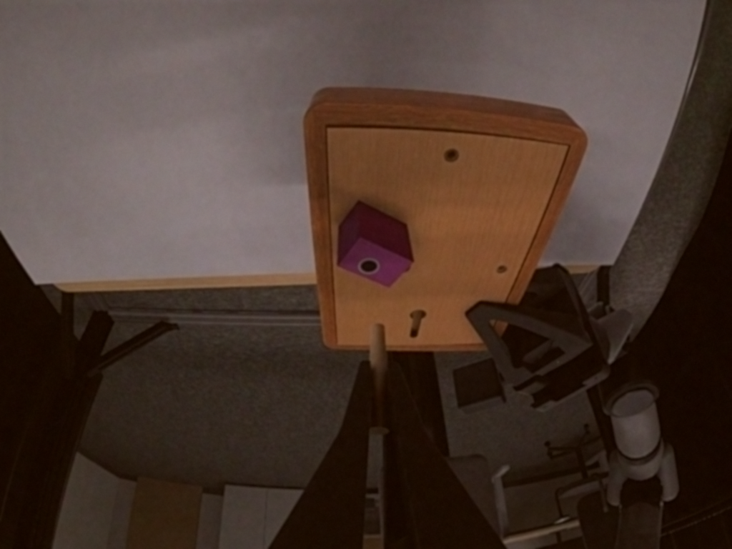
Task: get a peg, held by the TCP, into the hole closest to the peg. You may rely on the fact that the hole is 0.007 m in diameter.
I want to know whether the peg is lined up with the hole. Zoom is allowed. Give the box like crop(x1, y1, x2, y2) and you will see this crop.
crop(300, 190, 520, 410)
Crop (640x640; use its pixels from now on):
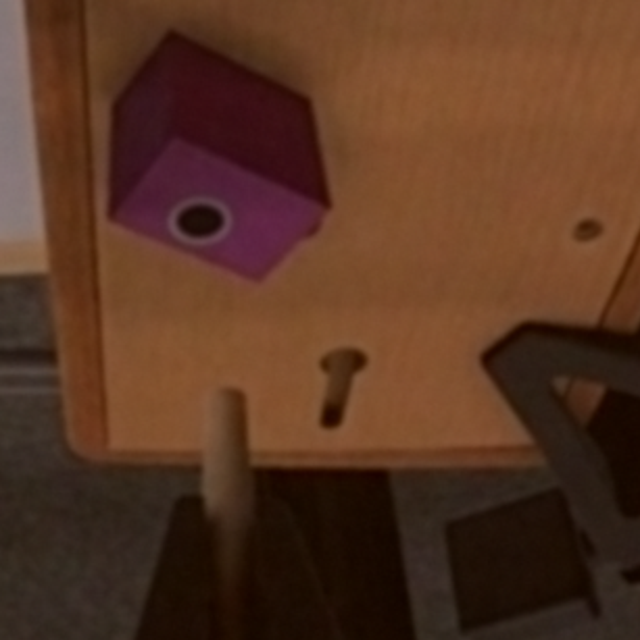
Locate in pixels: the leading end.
(227, 398)
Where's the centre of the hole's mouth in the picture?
(200, 221)
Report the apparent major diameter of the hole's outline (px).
50
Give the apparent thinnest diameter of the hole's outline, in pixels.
36
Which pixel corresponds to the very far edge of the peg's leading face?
(227, 409)
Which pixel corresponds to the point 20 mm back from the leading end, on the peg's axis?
(226, 536)
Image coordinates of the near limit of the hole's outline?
(198, 203)
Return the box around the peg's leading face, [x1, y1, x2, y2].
[207, 387, 246, 409]
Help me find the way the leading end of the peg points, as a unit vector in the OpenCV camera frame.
[0.02, -0.74, 0.67]
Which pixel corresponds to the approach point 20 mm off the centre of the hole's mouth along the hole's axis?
(206, 329)
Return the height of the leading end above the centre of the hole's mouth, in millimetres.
26.8
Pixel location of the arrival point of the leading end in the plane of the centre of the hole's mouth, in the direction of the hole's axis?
(216, 250)
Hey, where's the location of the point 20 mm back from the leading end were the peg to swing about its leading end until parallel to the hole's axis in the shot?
(236, 532)
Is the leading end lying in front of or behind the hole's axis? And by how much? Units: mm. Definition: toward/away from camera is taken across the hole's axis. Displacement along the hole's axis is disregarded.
6.0 mm behind
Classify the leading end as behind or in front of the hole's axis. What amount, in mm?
6.0 mm behind
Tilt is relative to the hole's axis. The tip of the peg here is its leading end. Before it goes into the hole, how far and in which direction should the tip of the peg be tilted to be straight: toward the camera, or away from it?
3° away from the camera
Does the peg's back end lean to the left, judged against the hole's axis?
Yes
